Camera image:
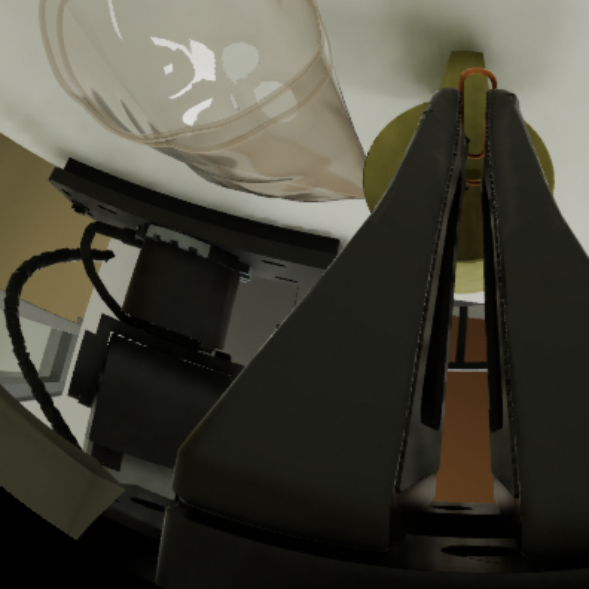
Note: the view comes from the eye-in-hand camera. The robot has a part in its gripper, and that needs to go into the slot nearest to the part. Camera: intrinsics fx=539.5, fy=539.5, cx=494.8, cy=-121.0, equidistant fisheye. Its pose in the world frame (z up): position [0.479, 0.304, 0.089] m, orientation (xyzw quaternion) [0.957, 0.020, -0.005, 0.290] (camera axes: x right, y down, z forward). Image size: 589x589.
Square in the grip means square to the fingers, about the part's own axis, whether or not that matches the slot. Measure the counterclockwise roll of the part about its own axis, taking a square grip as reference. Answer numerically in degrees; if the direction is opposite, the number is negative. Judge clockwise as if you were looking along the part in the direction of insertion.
-3
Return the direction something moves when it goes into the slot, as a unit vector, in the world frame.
[0.00, -1.00, 0.00]
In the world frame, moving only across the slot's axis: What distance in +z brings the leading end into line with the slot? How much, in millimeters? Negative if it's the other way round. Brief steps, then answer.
Move right ≈ -3.1 mm, along [1.00, 0.00, -0.07]
Move away from the camera ≈ 5.1 mm, along [-0.07, 0.00, -1.00]
z: -3.1 × -0.07 + 5.1 × -1.0 = -4.9 mm
Answer: -4.9
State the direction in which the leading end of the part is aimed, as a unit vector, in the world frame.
[0.01, -0.95, 0.30]
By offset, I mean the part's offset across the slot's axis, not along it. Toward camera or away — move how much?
5.1 mm away from the camera.
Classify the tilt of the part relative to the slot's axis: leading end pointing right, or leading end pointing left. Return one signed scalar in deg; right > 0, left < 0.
-1
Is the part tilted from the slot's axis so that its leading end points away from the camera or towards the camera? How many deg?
towards, 18°
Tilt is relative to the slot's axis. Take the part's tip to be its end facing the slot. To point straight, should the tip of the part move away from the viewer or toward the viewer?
away
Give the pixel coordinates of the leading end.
(472, 184)
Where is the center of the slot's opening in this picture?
(458, 173)
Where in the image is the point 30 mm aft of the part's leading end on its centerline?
(475, 73)
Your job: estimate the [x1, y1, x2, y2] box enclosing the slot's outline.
[435, 167, 480, 180]
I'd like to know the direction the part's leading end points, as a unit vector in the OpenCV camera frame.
[-0.04, 0.96, 0.28]
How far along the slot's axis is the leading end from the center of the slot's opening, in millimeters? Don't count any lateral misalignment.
5.3 mm
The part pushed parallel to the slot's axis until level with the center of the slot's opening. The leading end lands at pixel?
(472, 193)
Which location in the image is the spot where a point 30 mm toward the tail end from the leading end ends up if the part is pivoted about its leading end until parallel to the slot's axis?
(473, 112)
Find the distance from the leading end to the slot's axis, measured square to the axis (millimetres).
5.9 mm
